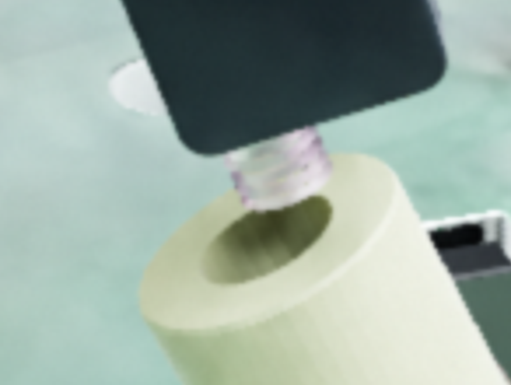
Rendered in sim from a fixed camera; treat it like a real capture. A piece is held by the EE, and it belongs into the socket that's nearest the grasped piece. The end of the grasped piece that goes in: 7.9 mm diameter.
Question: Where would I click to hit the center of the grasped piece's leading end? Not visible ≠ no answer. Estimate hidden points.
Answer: (286, 182)
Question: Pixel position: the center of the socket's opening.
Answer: (265, 238)
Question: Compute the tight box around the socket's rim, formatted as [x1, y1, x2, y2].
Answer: [199, 193, 332, 285]
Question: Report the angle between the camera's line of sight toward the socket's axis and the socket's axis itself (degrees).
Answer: 64 degrees
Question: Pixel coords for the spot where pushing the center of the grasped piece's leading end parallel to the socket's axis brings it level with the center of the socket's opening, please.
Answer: (304, 215)
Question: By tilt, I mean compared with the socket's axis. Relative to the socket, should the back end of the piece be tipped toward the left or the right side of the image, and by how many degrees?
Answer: Toward the left side, 5 degrees
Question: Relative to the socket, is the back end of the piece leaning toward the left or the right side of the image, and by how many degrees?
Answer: Toward the right side, 5 degrees
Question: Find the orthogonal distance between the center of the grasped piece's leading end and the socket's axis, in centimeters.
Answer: 0.36 cm
